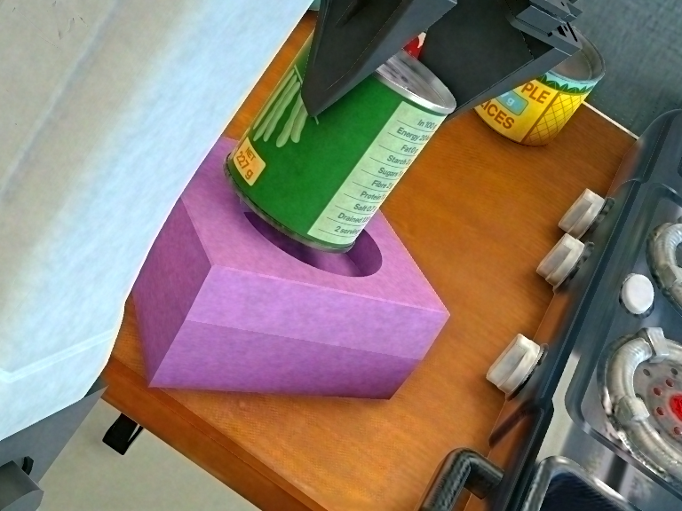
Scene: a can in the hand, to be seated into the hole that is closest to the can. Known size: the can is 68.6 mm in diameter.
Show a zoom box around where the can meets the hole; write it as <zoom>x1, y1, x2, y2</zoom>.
<zoom>100, 0, 510, 410</zoom>
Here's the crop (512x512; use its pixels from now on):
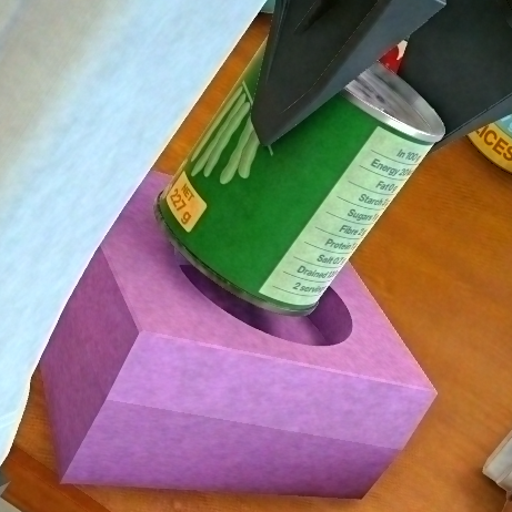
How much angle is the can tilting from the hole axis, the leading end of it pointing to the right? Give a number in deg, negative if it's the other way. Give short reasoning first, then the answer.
Leading end at (235, 253)
50 mm back along its center line: (313, 142)
If it were straight, that would be at (297, 135)
The difference has a component of 17.7 px to the right
At about 2.92 px/mm, that's 17.7 / 2.92 = 6.1 mm
Its back end leans asin(6.1 / 50) = 7° that way, so its leading end points to the left
Answer: -7
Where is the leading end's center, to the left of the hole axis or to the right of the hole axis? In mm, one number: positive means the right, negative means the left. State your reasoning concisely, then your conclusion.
Leading end at (235, 253), hole at (264, 285)
Gap along the axis ≈ 5.8 mm
Pushed straight in, it lands at (228, 267)
Its miss has a component of 40.6 px to the left
Scale that way ≈ 2.79 px/mm
Offset = 40.6 / 2.79 = 14.6 mm
Answer: -14.6
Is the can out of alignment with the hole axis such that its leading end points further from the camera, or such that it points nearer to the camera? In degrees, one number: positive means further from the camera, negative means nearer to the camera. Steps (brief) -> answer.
If it were straight, the can would be seen about 67° from end-on
It's seen about 70° from end-on
Its back end leans 70 - 67 = 3° further from the camera, so its leading end points nearer to the camera
Answer: -3
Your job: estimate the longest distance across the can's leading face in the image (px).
193 px
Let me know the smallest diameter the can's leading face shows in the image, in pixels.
67 px
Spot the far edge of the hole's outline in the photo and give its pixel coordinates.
(281, 251)
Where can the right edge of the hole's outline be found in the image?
(351, 331)
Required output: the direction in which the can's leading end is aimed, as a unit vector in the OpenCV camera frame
[-0.56, 0.75, 0.36]
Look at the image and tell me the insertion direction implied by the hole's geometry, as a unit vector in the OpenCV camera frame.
[-0.44, 0.79, 0.41]
